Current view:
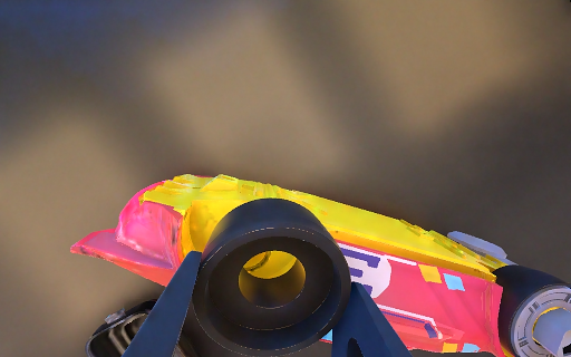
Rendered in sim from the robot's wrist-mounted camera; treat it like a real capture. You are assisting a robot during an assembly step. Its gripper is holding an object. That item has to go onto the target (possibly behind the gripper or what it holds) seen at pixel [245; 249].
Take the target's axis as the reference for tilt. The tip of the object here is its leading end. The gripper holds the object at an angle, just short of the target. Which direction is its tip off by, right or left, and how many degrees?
Left, 2 degrees
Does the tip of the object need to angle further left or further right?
Further right
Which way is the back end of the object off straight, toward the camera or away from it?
Away from the camera, by 10°.
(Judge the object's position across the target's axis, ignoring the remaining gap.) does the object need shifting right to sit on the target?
no
